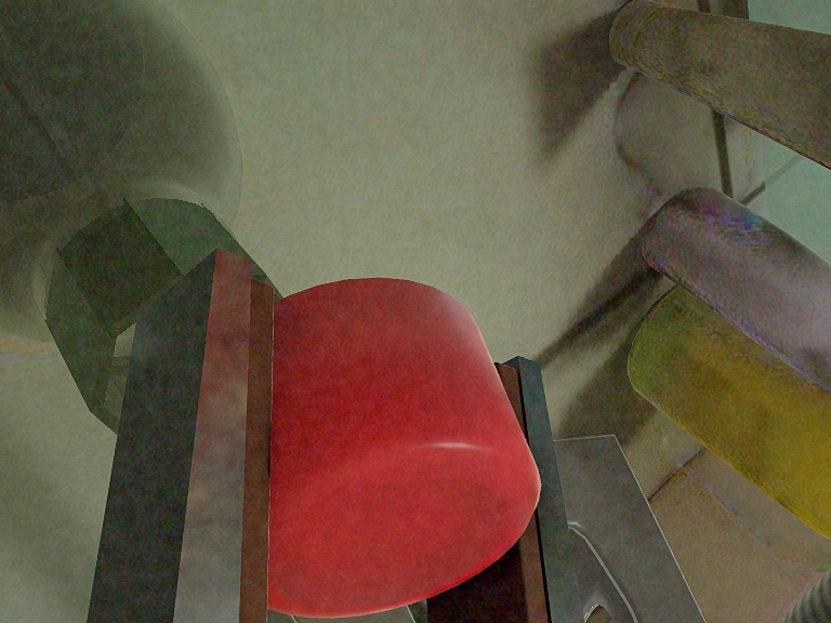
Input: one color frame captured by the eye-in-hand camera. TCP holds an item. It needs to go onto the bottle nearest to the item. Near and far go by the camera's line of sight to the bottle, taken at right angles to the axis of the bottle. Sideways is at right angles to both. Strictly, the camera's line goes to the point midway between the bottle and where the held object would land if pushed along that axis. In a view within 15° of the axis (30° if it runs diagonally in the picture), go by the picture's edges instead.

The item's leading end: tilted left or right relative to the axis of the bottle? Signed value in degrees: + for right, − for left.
+20.1
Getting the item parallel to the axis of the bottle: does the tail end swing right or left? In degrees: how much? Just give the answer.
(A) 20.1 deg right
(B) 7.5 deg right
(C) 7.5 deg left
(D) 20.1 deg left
A
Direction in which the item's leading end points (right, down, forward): [-0.26, -0.71, 0.65]
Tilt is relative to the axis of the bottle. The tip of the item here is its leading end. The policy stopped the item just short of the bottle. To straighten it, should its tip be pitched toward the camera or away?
Its tip should be pitched away from the camera.
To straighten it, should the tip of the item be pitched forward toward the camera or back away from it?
The tip should be pitched back away from the camera.
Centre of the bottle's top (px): (203, 367)
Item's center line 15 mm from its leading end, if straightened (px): (414, 447)
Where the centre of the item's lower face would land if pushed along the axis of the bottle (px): (301, 321)
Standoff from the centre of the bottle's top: 0.0103 m
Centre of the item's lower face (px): (342, 367)
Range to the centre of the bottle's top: 10.6 cm
